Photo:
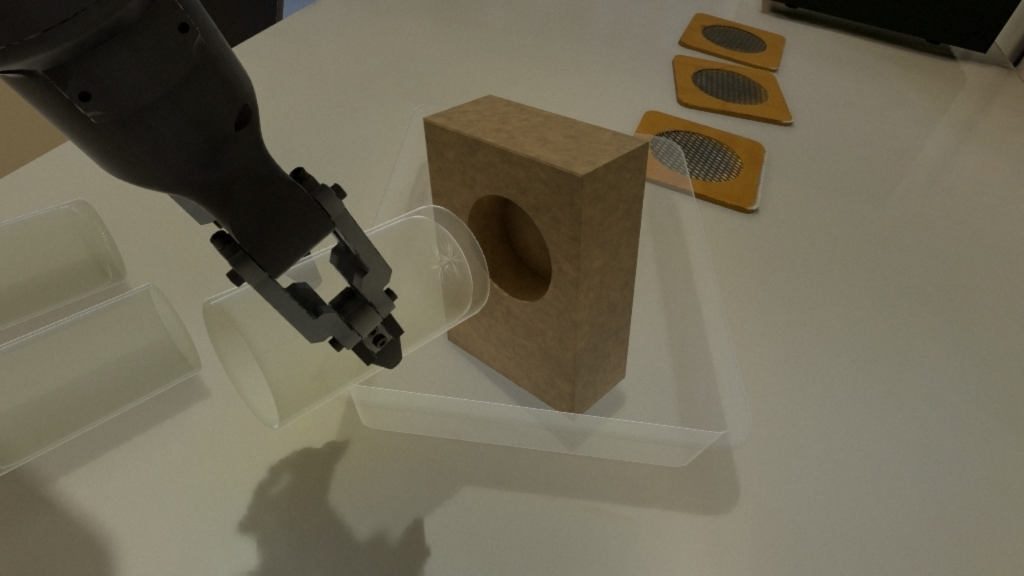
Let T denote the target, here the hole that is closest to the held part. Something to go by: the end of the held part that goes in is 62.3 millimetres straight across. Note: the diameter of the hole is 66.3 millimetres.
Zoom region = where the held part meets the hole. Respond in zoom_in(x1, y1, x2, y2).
zoom_in(130, 0, 680, 550)
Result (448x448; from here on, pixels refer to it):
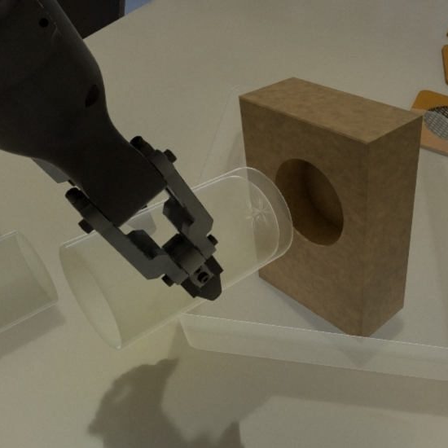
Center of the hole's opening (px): [307, 203]
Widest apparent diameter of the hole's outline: 96 px
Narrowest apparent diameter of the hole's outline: 57 px
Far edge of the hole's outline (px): [284, 216]
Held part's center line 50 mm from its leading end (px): [198, 243]
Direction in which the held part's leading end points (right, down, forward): [0.70, -0.41, 0.58]
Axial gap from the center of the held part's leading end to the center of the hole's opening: 36.5 mm
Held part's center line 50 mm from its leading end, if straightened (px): [199, 244]
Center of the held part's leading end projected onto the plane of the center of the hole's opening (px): [302, 189]
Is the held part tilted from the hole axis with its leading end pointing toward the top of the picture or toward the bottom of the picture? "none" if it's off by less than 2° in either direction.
none
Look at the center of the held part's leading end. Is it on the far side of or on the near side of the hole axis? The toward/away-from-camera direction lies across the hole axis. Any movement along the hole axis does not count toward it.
Near side
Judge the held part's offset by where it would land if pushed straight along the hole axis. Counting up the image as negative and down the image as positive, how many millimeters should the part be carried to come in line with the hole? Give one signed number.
+10.4 mm
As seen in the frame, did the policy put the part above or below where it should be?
Above
